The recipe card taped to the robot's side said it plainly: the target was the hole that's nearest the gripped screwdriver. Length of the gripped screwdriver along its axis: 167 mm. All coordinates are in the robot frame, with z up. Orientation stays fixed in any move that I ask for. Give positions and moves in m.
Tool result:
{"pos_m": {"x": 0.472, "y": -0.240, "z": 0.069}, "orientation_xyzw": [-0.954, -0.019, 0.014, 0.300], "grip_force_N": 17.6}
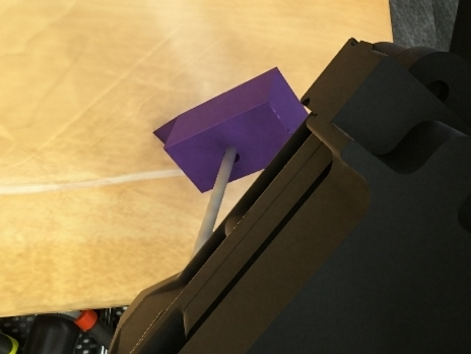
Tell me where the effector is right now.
{"x": 0.472, "y": -0.240, "z": 0.069}
